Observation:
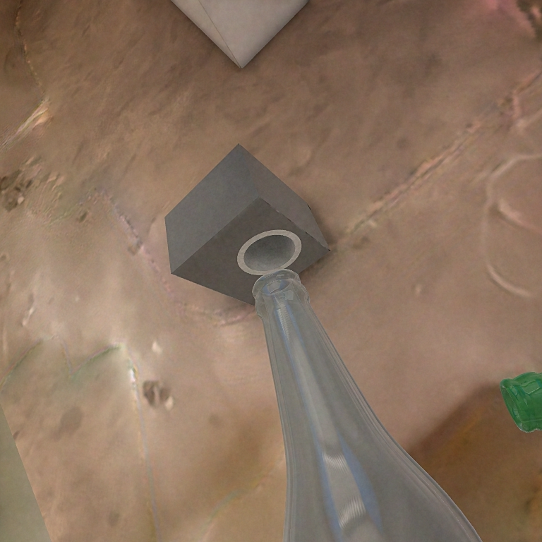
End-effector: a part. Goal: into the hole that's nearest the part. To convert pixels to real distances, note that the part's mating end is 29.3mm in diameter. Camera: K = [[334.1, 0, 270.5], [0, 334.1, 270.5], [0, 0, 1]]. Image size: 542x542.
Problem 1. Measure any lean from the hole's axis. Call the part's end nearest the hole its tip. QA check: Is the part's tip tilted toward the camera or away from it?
The tip is tilted 3° toward the camera.

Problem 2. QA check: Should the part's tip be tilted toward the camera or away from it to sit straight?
The tip should be tilted 3° away from the camera.

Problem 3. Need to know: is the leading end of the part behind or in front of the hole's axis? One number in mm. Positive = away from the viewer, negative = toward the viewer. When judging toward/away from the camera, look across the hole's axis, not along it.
-17.8

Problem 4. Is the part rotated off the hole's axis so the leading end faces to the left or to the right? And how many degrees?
1 degree left

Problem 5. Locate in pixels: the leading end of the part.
(274, 282)

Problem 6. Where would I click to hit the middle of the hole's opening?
(269, 254)

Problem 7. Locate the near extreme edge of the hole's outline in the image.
(264, 237)

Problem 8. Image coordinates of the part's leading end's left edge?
(252, 290)

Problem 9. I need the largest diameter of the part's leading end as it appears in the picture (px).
48

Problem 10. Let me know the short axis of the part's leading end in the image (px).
25

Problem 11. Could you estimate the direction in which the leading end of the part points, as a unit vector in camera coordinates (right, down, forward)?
[-0.29, -0.78, 0.55]

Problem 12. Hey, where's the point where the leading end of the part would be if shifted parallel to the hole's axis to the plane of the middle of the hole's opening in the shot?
(259, 238)

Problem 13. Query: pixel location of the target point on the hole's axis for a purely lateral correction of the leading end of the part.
(285, 296)
